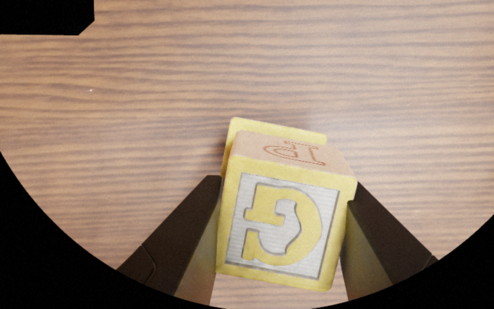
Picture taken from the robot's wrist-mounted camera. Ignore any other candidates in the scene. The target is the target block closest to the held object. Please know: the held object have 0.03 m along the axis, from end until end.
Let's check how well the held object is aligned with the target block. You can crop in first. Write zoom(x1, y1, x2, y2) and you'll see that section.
zoom(180, 89, 400, 309)
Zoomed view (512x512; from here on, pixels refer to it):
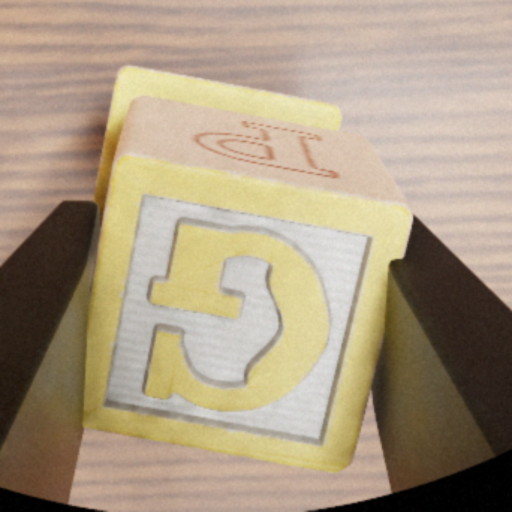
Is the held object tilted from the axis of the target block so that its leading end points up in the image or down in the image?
up
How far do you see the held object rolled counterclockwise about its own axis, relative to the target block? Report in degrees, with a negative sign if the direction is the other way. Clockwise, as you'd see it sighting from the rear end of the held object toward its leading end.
0
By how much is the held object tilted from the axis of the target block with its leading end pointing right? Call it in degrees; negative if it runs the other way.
+1
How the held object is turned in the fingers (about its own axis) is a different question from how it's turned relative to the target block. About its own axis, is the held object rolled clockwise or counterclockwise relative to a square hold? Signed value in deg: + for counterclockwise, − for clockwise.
-9
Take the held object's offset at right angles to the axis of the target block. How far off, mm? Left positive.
-2 mm
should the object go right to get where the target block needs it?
no
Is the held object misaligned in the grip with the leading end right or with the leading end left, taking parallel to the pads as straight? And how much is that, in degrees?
0°
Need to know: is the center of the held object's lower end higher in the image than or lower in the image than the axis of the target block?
lower
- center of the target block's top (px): (210, 197)
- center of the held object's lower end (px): (228, 228)
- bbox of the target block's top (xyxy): [74, 61, 347, 332]
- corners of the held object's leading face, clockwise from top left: (131, 91), (371, 136), (319, 358), (91, 316)
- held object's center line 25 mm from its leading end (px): (234, 301)
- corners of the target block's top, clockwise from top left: (117, 61), (347, 104), (302, 332), (74, 289)
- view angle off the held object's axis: 18°
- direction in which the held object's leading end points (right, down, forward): [0.03, -0.24, 0.97]
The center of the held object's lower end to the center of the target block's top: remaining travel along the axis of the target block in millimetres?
Hard to tell when looking along the axis: probably 0 to 10 mm. A side view would settle it.
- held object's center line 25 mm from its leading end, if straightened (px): (238, 252)
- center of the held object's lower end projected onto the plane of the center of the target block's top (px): (226, 224)
